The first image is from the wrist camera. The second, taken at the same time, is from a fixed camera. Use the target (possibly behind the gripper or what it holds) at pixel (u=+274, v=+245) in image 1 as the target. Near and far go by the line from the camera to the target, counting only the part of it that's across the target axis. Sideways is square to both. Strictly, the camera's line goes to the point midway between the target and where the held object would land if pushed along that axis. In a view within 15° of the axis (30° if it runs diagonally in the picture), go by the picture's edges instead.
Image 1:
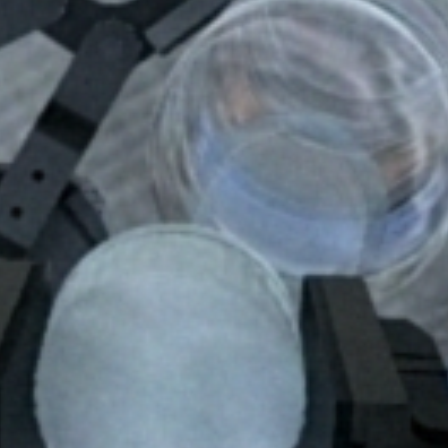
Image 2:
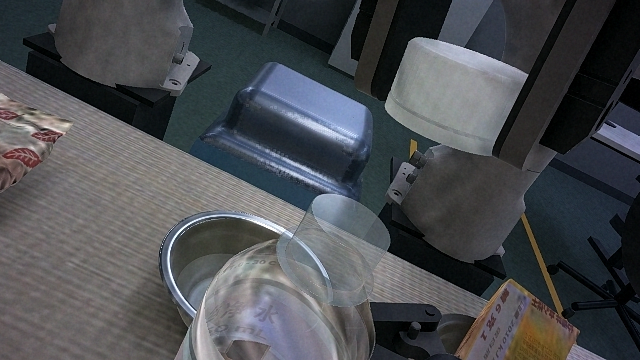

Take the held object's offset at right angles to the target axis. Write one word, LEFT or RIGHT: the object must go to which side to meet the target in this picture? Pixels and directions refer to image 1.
RIGHT

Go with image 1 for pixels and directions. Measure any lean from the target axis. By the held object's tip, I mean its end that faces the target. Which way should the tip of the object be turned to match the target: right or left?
Right

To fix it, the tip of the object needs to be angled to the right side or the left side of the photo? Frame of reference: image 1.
It needs to be angled to the right side.

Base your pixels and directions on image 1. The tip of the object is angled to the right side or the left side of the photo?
It is angled to the left side.

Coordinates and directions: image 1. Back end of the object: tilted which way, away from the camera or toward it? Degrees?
Toward the camera, 6°

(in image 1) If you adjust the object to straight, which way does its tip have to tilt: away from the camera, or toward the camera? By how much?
Toward the camera, 6 degrees

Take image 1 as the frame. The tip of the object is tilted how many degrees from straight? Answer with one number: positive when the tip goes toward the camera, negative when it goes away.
-6°
